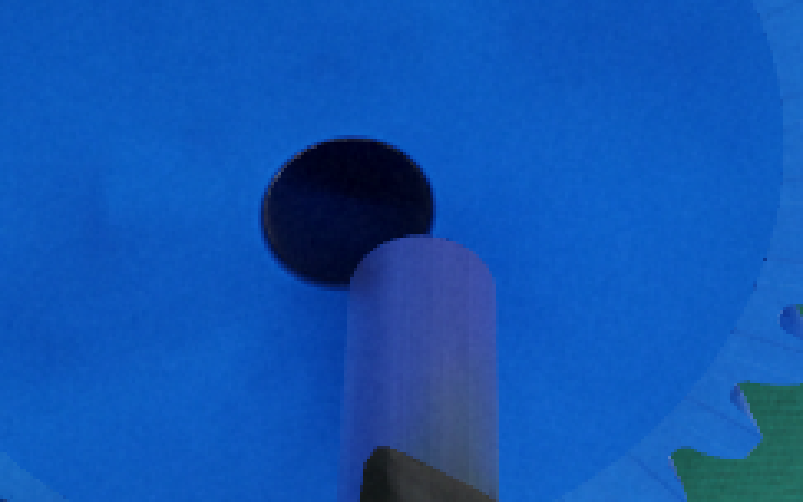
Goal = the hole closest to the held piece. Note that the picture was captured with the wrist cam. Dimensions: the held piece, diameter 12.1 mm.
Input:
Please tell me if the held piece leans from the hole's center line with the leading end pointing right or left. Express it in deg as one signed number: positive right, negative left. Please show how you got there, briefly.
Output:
Leading end at (422, 290)
10 mm back along its center line: (420, 371)
If it were straight, that would be at (440, 358)
The difference has a component of 22.2 px left
At about 12.65 px/mm, that's 22.2 / 12.65 = 1.8 mm
Its rear end leans asin(1.8 / 10) = 10° that way, so its leading end points right
Answer: 10
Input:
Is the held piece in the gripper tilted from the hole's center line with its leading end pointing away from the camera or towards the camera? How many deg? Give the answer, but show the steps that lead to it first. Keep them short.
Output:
Leading end at (422, 290)
10 mm back along its center line: (420, 371)
If it were straight, that would be at (440, 358)
The difference has a component of 9.4 px away from the camera
At about 10.3 px/mm, that's 9.4 / 10.3 = 0.9 mm
Its rear end leans asin(0.9 / 10) = 5° that way, so its leading end points towards the camera
Answer: towards, 5°
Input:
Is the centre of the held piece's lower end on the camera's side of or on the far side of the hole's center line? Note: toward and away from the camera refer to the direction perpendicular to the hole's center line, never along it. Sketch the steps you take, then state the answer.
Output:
Leading end at (422, 290), hole at (348, 215)
Gap along the axis ≈ 9.3 mm
Pushed straight in, it lands at (407, 232)
Its miss has a component of 30.7 px away from the camera
Scale that way ≈ 10.01 px/mm
Offset = 30.7 / 10.01 = 3.1 mm
Answer: far side
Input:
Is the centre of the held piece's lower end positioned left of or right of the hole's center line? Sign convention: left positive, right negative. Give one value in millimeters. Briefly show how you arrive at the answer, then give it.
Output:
Leading end at (422, 290), hole at (348, 215)
Gap along the axis ≈ 9.3 mm
Pushed straight in, it lands at (407, 232)
Its miss has a component of 53.5 px right
Scale that way ≈ 11.67 px/mm
Offset = 53.5 / 11.67 = 4.6 mm
Answer: -4.6
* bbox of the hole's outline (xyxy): [266, 143, 428, 284]
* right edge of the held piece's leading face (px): (495, 281)
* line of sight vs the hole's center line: 31°
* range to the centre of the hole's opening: 17.9 cm
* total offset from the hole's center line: 5.5 mm
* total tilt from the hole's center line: 11°
